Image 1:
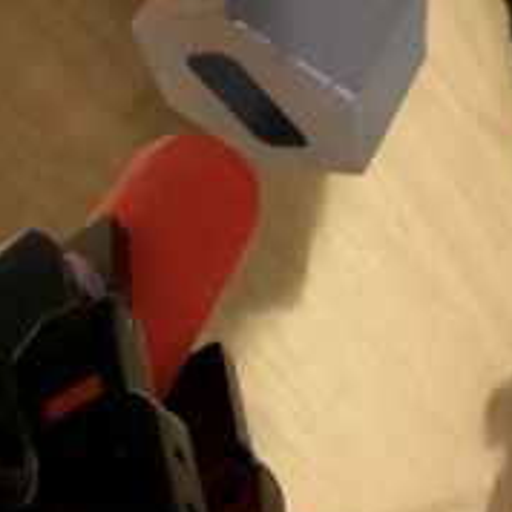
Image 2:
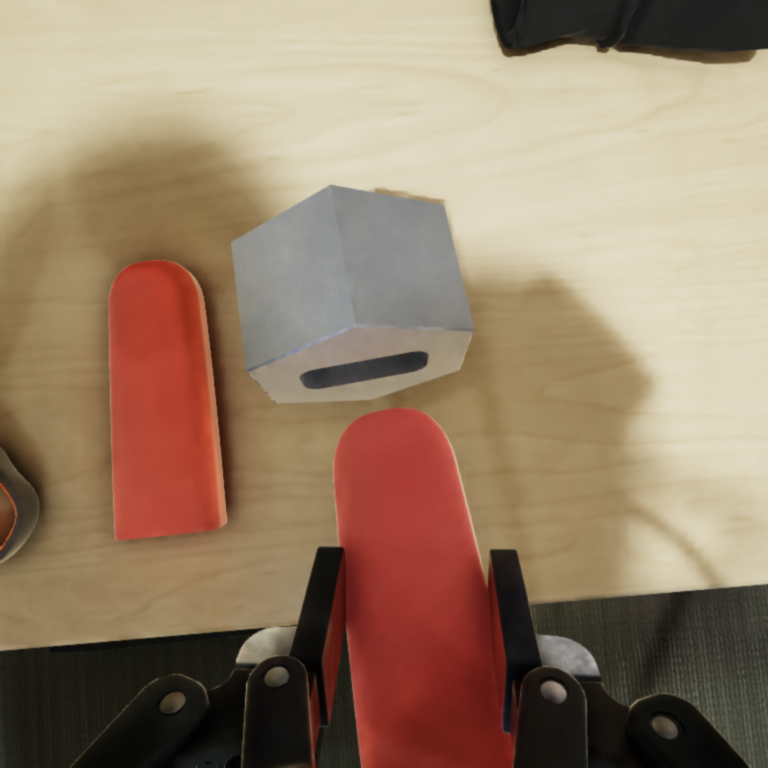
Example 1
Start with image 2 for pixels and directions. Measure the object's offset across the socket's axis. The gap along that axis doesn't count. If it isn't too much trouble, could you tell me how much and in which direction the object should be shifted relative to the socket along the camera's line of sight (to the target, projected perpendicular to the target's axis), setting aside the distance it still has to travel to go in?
3.3 mm toward the camera
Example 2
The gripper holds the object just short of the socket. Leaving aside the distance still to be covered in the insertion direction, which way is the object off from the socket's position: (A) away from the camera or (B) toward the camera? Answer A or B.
A
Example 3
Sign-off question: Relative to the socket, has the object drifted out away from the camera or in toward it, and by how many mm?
Out away from the camera, 3.3 mm
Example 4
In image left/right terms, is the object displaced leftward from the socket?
No
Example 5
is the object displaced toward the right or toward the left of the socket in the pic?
toward the right
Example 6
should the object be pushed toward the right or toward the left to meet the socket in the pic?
toward the left
